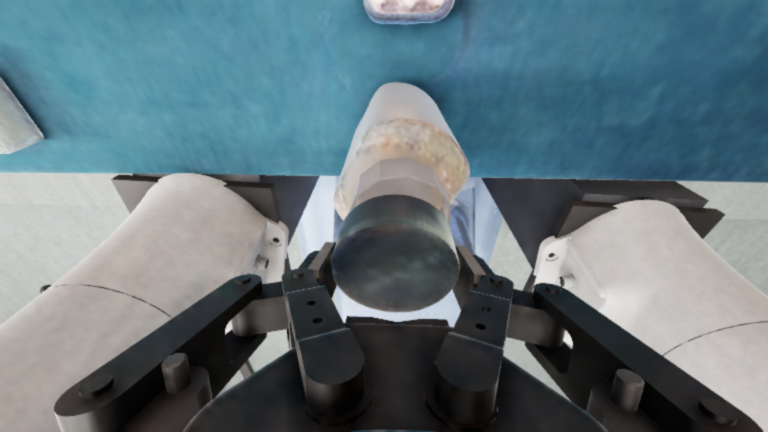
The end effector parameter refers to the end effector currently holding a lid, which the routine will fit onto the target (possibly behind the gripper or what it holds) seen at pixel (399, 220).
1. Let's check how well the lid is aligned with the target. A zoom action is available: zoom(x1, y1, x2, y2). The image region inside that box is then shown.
zoom(310, 120, 480, 290)
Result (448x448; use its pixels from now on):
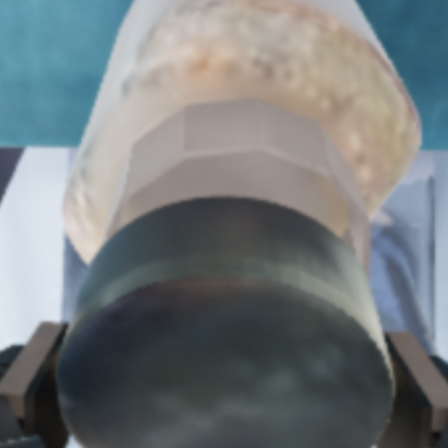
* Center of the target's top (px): (237, 264)
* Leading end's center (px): (224, 320)
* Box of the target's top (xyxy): [103, 144, 370, 363]
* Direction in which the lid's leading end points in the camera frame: [0.04, -0.58, 0.81]
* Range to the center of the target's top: 15.1 cm
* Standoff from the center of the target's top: 3.6 mm
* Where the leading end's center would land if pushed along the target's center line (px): (224, 309)
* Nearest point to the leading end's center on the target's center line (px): (237, 275)
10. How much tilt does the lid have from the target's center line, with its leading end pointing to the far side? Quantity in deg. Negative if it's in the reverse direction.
-0.6
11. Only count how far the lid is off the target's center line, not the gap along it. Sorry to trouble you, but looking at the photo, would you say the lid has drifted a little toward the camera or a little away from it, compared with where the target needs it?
away
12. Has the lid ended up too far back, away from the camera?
Yes
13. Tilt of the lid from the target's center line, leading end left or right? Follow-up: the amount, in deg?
1.2° right
